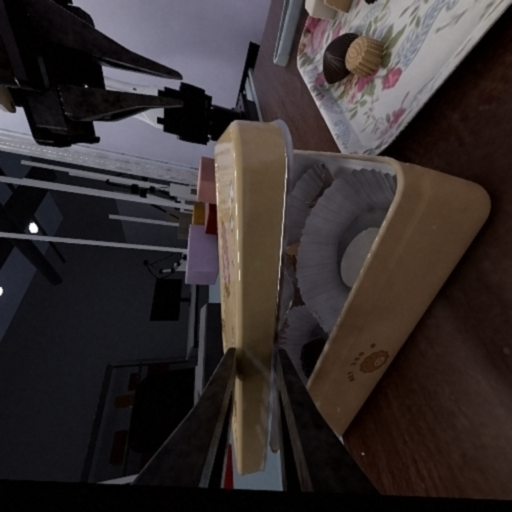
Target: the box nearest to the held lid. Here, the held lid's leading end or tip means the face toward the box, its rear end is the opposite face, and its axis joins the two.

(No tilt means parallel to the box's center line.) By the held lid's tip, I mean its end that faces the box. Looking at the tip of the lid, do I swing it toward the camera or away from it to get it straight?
Away
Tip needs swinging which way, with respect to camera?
Away from the camera.
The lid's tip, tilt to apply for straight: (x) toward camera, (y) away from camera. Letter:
y
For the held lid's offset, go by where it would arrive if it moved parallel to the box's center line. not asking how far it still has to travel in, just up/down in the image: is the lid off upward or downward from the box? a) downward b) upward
a
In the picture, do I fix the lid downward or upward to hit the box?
Fix it upward in the picture.
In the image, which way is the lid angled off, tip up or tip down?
Tip up
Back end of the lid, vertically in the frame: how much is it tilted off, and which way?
7°, down
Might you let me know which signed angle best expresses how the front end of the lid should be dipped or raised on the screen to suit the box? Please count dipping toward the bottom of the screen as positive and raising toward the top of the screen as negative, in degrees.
+7°
